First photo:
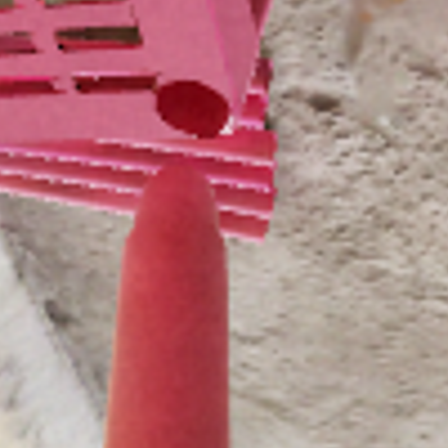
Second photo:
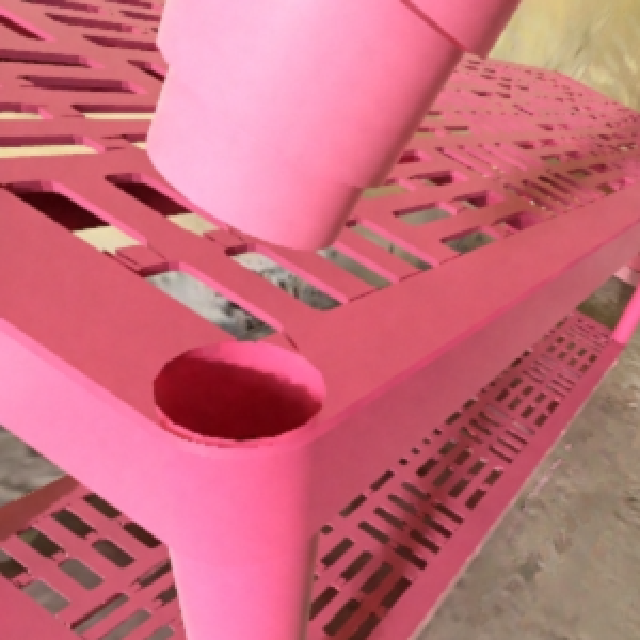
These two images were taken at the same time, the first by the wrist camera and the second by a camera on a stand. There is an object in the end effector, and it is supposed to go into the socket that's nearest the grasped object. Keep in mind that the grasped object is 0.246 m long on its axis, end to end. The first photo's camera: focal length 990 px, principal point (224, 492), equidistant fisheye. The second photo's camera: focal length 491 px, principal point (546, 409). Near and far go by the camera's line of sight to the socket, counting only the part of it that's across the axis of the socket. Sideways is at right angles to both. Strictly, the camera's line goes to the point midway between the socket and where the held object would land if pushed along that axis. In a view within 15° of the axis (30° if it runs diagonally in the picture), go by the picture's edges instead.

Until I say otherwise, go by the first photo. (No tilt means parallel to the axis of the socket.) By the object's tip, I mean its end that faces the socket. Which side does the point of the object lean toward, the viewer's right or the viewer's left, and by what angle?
The viewer's left, 8°
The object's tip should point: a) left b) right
b
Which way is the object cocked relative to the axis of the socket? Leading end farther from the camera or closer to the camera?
Farther
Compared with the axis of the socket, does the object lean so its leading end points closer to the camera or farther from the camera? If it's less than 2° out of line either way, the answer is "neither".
Farther
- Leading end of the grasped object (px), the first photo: (177, 194)
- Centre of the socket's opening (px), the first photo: (192, 107)
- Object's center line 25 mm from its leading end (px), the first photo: (175, 255)
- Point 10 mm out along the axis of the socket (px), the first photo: (183, 133)
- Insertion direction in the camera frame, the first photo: [0.21, -0.90, 0.38]
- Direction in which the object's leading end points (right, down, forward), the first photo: [-0.01, -0.79, 0.61]
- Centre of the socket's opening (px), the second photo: (246, 387)
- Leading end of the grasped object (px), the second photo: (252, 190)
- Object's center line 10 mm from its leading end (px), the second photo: (291, 104)
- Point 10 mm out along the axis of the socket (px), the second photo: (244, 331)
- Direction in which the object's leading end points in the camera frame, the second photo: [-0.63, 0.64, 0.44]
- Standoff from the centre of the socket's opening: 31 mm
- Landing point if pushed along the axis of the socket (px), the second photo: (255, 403)
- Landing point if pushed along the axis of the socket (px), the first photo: (205, 111)
